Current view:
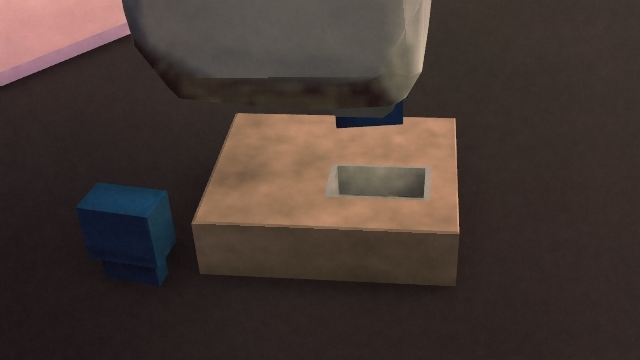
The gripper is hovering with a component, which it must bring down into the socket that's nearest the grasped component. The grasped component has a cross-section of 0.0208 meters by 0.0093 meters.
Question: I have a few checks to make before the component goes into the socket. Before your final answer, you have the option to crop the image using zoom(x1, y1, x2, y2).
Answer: zoom(280, 50, 500, 270)
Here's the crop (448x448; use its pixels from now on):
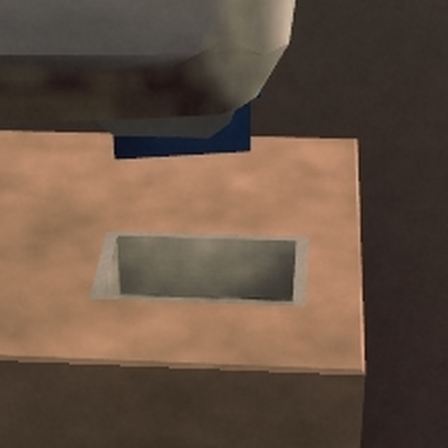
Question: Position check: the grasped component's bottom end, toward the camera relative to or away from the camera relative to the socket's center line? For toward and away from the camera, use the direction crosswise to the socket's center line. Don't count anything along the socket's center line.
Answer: toward
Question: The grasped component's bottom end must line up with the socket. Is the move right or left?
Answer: right
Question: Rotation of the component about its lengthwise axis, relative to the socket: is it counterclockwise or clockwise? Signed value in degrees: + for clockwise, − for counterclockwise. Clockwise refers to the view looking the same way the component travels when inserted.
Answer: -6.8
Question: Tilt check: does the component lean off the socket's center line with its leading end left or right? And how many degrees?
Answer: 1.3° right
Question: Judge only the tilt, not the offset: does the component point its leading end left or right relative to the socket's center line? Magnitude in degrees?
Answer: 1.3° right
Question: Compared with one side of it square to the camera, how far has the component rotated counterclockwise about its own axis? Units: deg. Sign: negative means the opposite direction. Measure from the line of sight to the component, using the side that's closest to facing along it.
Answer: 1.8
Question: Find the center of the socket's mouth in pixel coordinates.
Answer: [201, 267]
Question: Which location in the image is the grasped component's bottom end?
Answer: [182, 143]
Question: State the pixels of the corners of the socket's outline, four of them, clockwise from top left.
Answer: [114, 235], [296, 240], [294, 301], [103, 294]
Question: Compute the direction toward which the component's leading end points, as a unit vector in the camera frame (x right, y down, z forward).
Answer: [0.07, 0.82, 0.57]
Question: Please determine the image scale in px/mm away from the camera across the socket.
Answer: 4.1
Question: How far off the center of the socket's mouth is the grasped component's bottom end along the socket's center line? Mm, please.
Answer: 21.1 mm
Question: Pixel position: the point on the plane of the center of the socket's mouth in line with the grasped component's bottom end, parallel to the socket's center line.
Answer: [183, 274]
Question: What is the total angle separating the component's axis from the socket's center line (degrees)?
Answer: 1.3
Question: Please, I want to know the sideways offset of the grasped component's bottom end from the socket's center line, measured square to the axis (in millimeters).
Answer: 3.0
